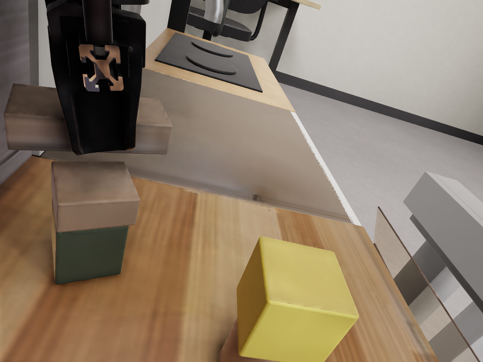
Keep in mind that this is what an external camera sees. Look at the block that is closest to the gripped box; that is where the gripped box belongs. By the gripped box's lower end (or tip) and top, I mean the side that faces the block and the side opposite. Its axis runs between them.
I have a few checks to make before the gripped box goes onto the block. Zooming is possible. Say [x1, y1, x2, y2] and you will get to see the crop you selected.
[0, 70, 260, 330]
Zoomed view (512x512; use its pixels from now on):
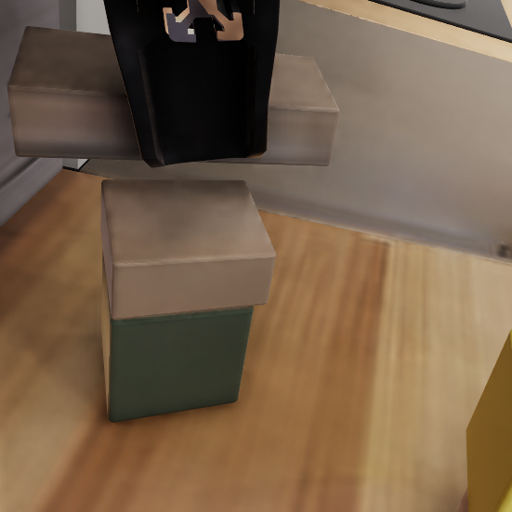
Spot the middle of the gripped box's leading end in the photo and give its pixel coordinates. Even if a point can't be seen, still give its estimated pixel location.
[185, 130]
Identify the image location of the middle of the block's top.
[188, 215]
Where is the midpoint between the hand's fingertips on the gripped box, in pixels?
[202, 112]
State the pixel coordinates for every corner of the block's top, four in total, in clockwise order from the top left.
[100, 177], [246, 178], [278, 255], [111, 264]
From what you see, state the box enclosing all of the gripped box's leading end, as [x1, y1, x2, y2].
[14, 90, 330, 167]
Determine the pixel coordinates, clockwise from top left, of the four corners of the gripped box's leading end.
[31, 90], [305, 110], [330, 167], [14, 158]
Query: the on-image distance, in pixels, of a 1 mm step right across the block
5.3
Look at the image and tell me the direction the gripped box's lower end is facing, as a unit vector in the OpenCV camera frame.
[-0.27, 0.81, 0.52]
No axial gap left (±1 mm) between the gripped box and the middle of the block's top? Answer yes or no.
no
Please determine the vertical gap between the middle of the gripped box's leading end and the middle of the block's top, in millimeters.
9.1 mm
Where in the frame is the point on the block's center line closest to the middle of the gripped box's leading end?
[191, 178]
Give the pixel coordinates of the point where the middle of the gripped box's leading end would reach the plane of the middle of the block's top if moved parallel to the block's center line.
[182, 165]
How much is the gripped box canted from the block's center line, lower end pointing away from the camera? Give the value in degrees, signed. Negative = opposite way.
1
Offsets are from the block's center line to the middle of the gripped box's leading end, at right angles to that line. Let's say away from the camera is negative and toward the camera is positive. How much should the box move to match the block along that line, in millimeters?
+20.4 mm
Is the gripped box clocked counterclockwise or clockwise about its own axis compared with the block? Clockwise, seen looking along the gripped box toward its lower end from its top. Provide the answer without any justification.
clockwise
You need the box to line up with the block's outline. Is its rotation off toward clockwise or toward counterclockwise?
It's off toward clockwise.
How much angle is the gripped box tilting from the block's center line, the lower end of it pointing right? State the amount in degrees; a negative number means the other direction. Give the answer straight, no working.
2
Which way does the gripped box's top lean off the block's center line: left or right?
left
